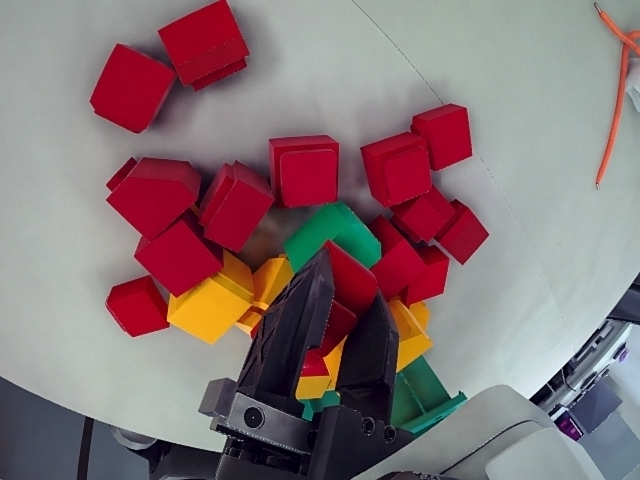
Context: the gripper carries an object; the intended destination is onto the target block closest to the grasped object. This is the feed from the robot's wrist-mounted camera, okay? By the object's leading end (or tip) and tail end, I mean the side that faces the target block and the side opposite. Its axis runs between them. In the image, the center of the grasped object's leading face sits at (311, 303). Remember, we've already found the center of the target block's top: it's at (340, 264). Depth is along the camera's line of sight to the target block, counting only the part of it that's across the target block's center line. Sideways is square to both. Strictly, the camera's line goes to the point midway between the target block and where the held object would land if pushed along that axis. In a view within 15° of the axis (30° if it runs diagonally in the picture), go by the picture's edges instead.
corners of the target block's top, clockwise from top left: (293, 273), (350, 222), (382, 256), (331, 301)
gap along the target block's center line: 11.3 mm
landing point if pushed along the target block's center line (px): (305, 289)
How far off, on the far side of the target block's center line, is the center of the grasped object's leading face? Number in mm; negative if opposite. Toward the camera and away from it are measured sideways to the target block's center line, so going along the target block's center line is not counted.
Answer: 5.4
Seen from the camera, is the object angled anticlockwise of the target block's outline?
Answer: Yes
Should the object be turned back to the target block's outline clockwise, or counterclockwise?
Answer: clockwise
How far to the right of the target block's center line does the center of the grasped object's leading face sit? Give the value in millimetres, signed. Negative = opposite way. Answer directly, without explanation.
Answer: -22.3
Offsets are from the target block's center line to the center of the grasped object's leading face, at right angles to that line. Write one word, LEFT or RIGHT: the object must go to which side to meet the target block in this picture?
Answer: RIGHT
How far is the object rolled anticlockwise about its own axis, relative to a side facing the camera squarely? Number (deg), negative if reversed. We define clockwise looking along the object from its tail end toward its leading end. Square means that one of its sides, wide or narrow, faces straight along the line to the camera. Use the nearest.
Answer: 31
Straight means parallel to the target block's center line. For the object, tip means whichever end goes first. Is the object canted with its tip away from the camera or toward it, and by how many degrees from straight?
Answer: Tip away from the camera, 13°
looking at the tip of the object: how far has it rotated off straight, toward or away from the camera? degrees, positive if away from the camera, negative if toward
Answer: +13°
